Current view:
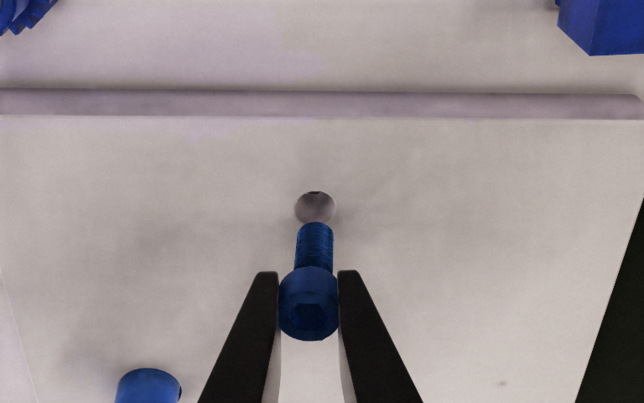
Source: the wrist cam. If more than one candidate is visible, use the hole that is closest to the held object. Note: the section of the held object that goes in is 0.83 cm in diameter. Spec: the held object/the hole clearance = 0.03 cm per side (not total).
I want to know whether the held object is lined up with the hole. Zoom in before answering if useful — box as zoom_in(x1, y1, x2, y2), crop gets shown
zoom_in(210, 130, 410, 330)
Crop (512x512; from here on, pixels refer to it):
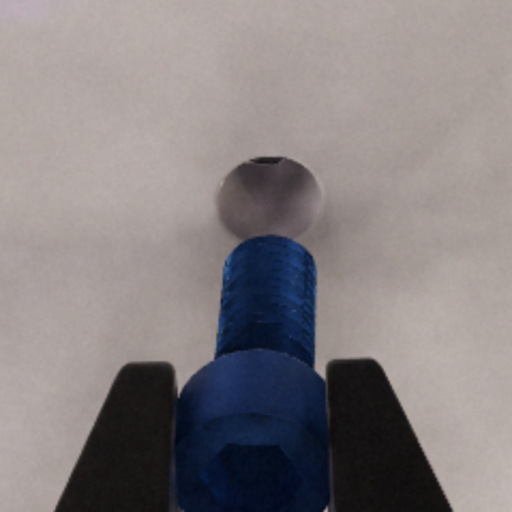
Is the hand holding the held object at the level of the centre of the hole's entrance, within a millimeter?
No
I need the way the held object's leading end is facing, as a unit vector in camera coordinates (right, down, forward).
[0.04, -0.51, 0.86]
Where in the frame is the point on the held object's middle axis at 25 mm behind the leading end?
x=255, y=454
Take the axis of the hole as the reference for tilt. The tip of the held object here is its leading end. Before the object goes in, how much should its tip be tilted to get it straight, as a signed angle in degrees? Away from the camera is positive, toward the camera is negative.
-2°
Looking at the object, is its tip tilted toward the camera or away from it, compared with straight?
away
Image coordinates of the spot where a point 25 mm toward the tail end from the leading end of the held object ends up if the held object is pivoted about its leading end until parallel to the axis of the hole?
x=282, y=461
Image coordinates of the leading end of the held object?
x=270, y=271
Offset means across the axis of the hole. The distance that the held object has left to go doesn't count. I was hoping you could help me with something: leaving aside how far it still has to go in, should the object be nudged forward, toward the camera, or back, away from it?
forward
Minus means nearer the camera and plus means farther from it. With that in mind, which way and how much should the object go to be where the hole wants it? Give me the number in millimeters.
-4.3 mm
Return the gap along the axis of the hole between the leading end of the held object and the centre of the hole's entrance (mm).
4.4 mm
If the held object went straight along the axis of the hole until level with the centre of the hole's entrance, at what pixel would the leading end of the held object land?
x=268, y=242
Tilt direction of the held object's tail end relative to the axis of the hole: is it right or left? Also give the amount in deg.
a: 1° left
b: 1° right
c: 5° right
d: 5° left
d
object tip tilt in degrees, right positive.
5
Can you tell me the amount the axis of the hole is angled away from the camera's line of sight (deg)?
33°
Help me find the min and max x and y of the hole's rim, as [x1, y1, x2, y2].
[219, 158, 319, 243]
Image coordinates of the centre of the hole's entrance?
x=269, y=202
